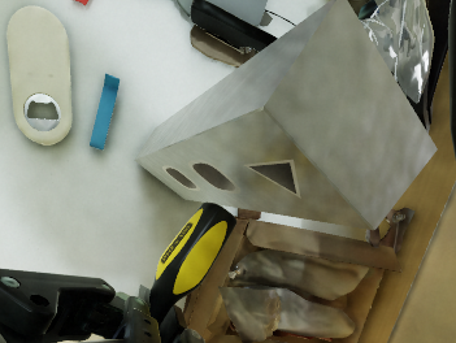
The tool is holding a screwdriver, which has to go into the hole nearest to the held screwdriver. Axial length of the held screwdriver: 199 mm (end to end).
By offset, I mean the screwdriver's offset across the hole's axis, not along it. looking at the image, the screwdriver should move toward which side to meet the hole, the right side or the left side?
the left side

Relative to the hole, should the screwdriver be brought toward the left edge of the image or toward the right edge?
It should be brought toward the left edge.

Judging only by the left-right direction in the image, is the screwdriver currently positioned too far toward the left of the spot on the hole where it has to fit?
No
